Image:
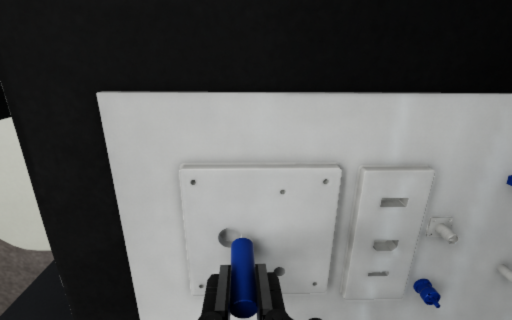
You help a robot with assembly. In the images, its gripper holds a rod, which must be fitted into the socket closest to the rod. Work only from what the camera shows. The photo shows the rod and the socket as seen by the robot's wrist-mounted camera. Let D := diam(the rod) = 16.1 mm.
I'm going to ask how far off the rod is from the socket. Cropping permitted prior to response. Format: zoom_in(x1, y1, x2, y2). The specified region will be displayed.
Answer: zoom_in(180, 180, 320, 320)
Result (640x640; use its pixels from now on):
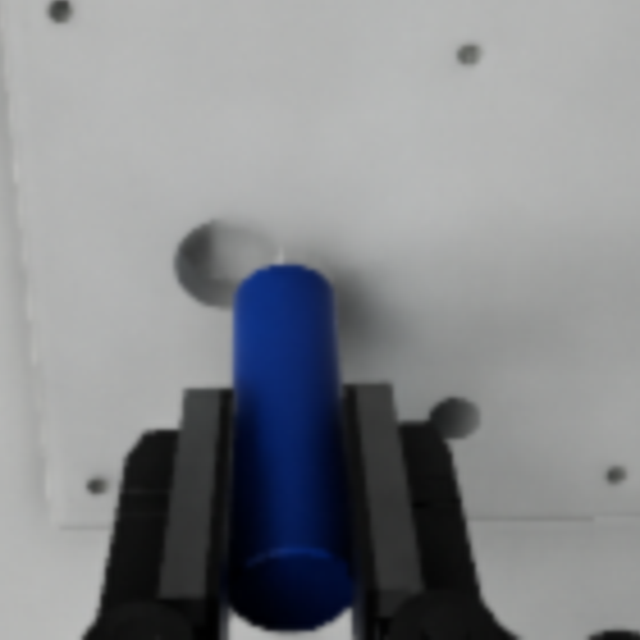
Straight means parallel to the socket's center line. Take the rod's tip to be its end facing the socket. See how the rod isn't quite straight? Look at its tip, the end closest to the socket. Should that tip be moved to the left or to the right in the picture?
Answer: Right
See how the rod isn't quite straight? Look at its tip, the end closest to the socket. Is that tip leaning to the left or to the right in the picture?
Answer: Left
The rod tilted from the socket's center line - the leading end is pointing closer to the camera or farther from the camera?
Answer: Closer
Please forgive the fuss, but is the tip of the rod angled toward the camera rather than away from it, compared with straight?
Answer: Yes
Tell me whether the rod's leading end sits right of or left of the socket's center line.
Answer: Right
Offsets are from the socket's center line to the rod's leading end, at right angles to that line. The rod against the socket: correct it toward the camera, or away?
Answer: toward the camera
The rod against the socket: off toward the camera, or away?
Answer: away
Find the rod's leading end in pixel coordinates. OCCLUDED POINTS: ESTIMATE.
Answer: x=284, y=300
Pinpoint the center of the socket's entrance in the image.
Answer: x=228, y=265
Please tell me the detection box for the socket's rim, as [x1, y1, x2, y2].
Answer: [175, 220, 282, 309]
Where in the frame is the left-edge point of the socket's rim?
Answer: x=174, y=263
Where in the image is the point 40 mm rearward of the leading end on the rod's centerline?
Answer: x=290, y=527
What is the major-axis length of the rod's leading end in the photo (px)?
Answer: 102 px
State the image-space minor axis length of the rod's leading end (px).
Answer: 76 px
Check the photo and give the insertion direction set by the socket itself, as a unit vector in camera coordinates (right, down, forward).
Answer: [-0.03, -0.35, 0.94]
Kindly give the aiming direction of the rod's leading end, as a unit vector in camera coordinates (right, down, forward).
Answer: [-0.06, -0.45, 0.89]
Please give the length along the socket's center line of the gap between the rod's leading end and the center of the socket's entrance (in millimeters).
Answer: 6 mm
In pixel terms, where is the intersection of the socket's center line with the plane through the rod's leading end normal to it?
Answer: x=226, y=287
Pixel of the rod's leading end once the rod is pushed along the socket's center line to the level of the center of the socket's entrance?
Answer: x=285, y=278
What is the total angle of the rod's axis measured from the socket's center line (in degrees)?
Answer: 7°
